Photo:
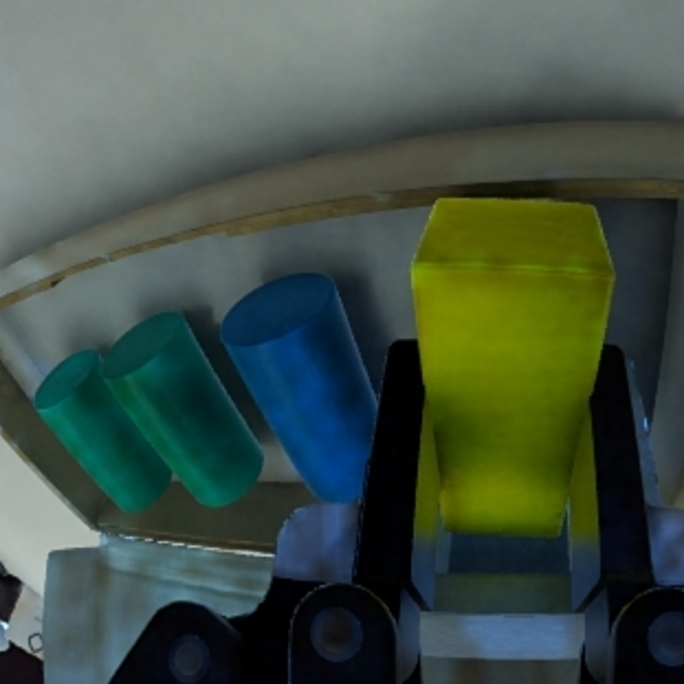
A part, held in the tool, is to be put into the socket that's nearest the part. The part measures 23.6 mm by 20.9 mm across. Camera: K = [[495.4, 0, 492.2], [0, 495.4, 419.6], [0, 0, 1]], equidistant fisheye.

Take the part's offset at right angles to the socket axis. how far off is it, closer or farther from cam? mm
farther, 5 mm

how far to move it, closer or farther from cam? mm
closer, 5 mm

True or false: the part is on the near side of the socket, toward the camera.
False

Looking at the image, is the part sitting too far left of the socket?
No

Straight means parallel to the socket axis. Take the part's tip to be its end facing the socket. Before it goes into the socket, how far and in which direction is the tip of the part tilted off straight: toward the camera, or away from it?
2° away from the camera

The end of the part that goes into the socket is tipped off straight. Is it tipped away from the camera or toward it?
away

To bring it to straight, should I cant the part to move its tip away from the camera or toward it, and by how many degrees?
Tip toward the camera, 2°

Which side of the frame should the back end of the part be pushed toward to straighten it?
Left

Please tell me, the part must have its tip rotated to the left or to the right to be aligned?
To the right.

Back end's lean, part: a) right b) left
a
